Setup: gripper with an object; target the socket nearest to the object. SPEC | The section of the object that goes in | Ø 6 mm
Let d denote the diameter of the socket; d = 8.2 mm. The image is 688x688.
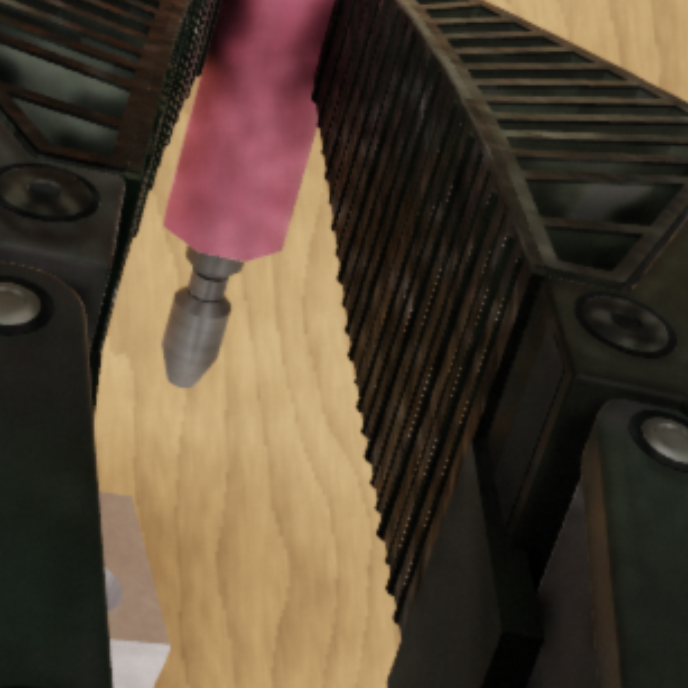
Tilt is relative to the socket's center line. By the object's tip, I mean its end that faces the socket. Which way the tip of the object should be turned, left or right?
It should be turned to the left.
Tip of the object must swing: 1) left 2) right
1
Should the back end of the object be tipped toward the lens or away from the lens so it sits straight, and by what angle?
Away from the lens, 2.4°
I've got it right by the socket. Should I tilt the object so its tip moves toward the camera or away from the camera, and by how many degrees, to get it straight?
Tip toward the camera, 2.4°
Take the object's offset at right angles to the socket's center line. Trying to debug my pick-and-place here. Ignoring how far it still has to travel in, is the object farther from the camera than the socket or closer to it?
Closer
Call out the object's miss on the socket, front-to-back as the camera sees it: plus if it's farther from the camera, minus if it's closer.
-2.3 mm
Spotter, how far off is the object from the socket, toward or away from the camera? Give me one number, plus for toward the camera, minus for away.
+2.3 mm
